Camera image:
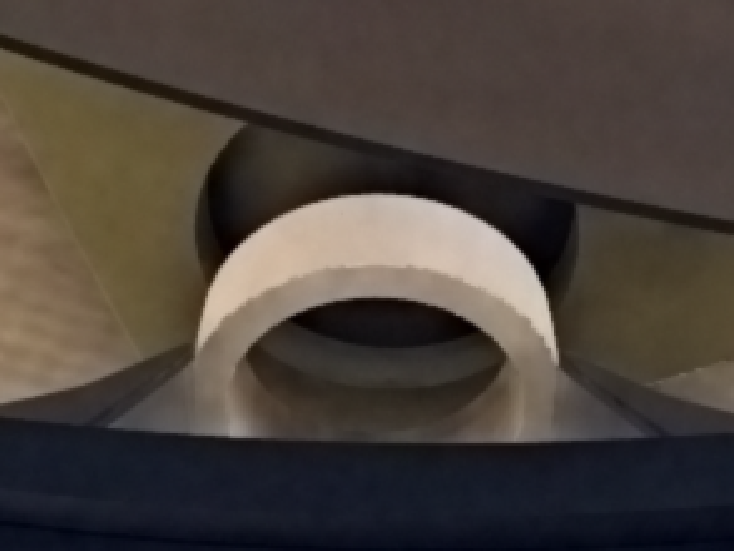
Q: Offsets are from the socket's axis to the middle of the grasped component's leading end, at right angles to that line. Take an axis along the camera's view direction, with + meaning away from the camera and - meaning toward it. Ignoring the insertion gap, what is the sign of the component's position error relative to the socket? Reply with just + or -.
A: +

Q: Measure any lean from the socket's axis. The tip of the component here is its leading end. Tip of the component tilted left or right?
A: Left
